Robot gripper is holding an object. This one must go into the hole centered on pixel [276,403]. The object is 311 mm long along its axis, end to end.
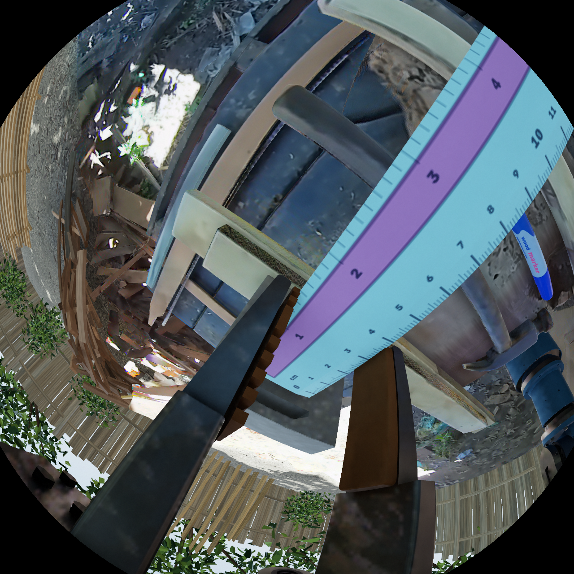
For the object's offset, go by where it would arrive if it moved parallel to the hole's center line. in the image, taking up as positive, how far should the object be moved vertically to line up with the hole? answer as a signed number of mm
-6.6 mm
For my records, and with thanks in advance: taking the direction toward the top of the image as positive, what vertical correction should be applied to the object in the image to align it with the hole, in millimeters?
-6.6 mm
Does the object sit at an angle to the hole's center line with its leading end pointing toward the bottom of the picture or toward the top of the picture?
Up
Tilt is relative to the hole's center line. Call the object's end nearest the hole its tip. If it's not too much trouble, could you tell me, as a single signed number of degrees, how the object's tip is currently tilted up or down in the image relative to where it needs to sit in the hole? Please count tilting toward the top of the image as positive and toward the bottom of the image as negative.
+2°
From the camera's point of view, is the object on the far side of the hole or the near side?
The near side
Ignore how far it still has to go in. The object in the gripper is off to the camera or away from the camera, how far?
To the camera, 5.2 mm.
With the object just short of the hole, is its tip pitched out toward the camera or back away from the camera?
Back away from the camera
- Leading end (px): [278, 382]
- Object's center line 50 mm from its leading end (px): [365, 304]
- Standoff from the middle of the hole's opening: 18.9 mm
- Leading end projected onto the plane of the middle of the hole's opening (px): [259, 398]
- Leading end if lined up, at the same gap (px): [297, 388]
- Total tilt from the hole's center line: 5 deg
